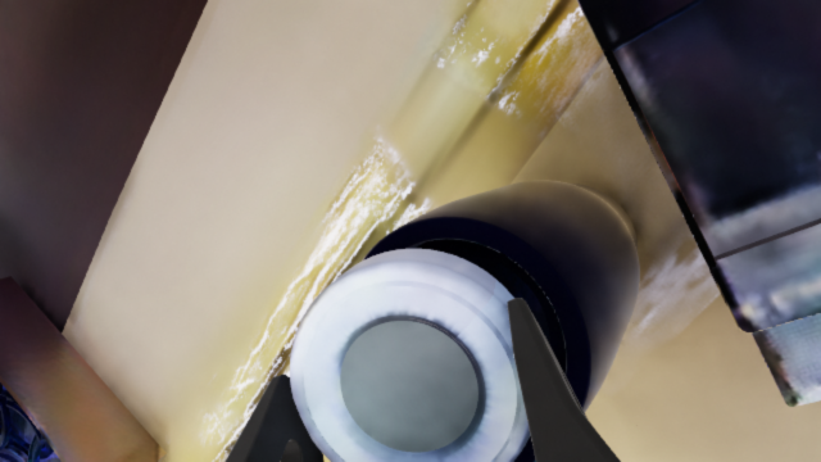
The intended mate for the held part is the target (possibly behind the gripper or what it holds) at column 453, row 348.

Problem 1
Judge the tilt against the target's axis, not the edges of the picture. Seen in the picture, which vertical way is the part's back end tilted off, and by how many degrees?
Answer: Down, 2°

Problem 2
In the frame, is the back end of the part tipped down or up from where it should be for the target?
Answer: down

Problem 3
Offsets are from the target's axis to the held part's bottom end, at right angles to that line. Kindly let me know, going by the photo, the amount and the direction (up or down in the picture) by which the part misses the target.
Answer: Up, 1 mm

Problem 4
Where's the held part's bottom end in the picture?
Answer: x=419, y=362

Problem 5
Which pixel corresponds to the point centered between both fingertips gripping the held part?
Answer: x=400, y=349

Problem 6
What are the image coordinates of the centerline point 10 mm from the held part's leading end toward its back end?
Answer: x=411, y=379

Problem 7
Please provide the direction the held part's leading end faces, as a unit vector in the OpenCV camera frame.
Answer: [0.21, -0.19, 0.96]

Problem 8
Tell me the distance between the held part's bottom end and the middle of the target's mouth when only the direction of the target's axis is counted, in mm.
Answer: 16

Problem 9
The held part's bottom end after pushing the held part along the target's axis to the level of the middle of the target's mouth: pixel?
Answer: x=443, y=343

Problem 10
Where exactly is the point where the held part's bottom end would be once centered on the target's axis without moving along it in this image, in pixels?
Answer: x=430, y=368
